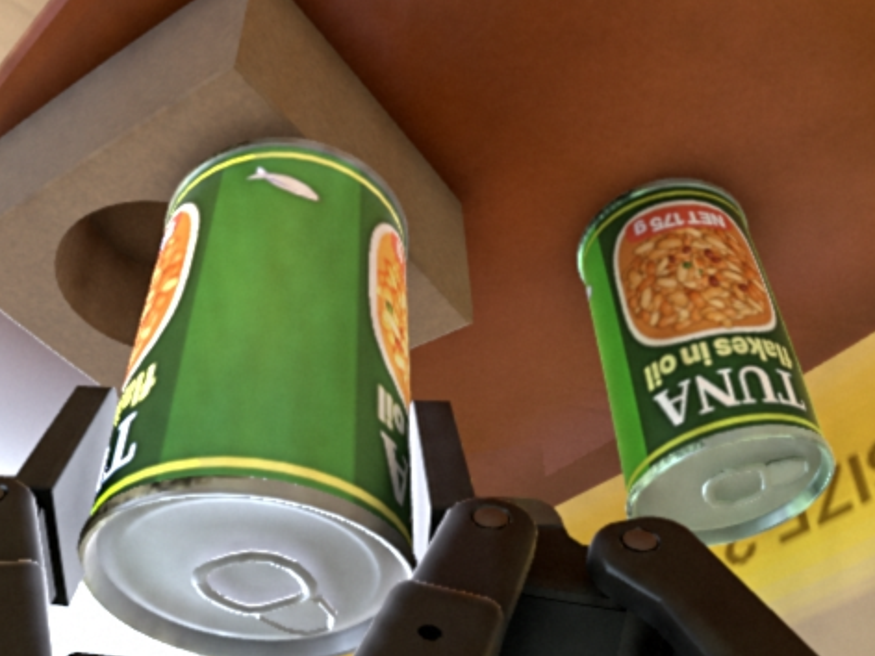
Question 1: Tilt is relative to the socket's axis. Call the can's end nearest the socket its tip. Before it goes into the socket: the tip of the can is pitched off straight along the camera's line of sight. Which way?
Away from the lens
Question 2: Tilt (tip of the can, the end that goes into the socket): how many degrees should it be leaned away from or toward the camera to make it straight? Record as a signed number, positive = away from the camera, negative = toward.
-6°
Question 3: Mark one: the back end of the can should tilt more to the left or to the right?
right
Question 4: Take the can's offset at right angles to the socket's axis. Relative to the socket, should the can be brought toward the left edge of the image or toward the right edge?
It should be brought toward the left edge.
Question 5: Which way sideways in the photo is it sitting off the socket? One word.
right
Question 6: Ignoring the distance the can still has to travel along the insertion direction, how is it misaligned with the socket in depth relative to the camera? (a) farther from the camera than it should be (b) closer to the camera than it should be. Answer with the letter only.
b
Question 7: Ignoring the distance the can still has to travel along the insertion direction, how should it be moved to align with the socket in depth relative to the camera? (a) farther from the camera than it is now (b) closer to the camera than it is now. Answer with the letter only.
a
